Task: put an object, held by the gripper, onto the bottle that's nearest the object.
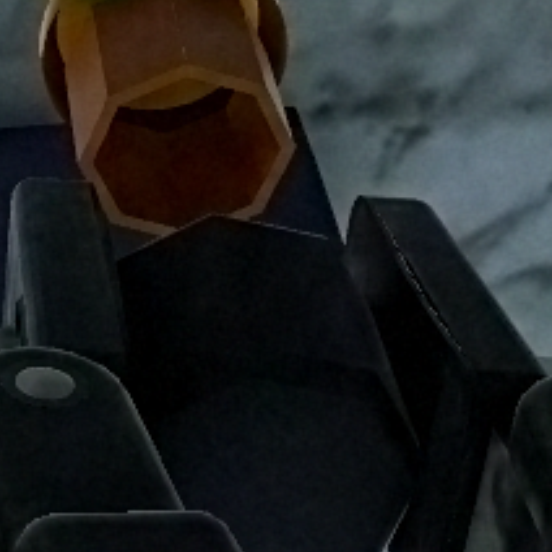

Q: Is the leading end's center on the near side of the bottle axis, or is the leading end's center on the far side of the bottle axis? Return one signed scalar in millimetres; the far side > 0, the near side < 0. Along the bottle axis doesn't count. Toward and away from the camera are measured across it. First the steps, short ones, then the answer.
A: Leading end at (220, 331), bottle at (187, 156)
Gap along the axis ≈ 28.3 mm
Pushed straight on, it lands at (179, 149)
Its miss has a component of 8.3 px to the near side
Scale that way ≈ 8.02 px/mm
Offset = 8.3 / 8.02 = 1.0 mm
Final answer: -1.0
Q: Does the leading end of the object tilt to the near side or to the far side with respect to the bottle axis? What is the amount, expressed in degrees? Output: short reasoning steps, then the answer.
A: Leading end at (220, 331)
20 mm back along its center line: (256, 482)
If it were straight, that would be at (256, 495)
The difference has a component of 11.7 px to the near side
At about 8.89 px/mm, that's 11.7 / 8.89 = 1.3 mm
Its rear end leans asin(1.3 / 20) = 4° that way, so its leading end points to the far side
Final answer: 4 degrees to the far side
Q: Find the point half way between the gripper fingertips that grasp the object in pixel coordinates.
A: (204, 282)
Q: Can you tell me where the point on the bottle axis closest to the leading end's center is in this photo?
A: (228, 339)
